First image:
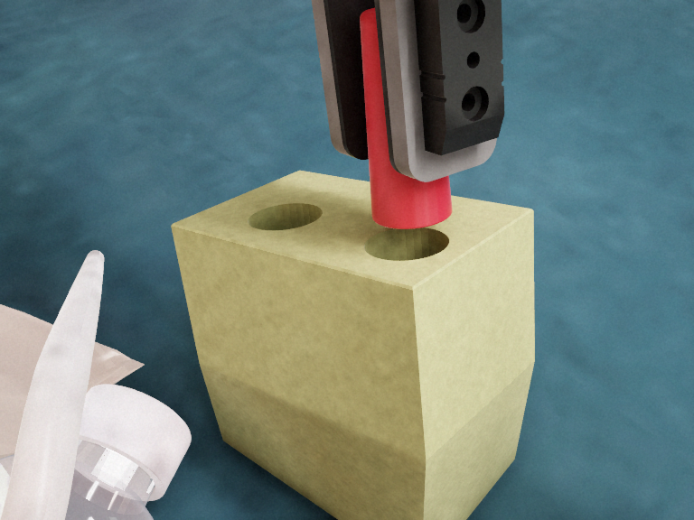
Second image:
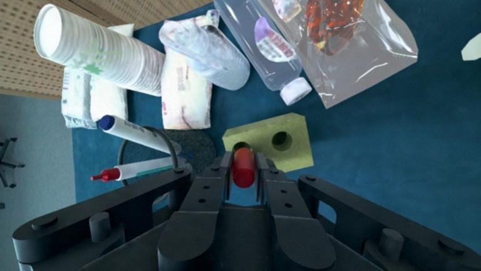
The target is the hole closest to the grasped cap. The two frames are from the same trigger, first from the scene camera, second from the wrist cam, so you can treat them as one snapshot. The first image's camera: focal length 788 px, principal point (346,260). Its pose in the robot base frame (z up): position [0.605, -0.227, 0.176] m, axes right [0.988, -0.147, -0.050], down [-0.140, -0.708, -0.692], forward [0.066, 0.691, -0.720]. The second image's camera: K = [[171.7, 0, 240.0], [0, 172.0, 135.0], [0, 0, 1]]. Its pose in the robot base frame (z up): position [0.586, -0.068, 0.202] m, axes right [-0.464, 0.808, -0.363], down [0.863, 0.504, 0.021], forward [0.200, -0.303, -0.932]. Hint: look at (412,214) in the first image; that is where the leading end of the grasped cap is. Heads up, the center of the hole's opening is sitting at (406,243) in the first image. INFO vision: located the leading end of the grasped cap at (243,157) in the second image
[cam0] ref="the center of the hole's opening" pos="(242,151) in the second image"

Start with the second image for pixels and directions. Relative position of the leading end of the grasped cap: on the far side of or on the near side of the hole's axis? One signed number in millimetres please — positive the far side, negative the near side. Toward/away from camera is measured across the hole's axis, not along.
3.5
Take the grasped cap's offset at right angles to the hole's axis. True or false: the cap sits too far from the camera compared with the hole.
True
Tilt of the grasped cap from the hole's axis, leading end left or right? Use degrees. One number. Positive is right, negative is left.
0
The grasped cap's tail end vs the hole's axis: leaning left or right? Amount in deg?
0 deg
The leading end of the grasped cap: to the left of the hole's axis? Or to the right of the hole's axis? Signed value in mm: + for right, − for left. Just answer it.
2.0
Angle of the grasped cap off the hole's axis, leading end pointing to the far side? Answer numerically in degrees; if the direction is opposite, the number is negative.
0
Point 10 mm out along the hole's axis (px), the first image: (403,200)
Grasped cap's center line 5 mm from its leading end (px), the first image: (410,192)
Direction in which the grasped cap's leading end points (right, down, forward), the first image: [0.11, 0.91, 0.40]
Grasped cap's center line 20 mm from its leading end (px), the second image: (243,165)
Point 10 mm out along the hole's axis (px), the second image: (241,154)
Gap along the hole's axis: 5.2 mm
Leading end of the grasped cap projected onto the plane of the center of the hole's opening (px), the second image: (244,155)
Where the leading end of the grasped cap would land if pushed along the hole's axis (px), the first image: (413,236)
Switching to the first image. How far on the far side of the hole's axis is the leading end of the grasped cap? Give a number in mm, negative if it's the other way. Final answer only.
3.6
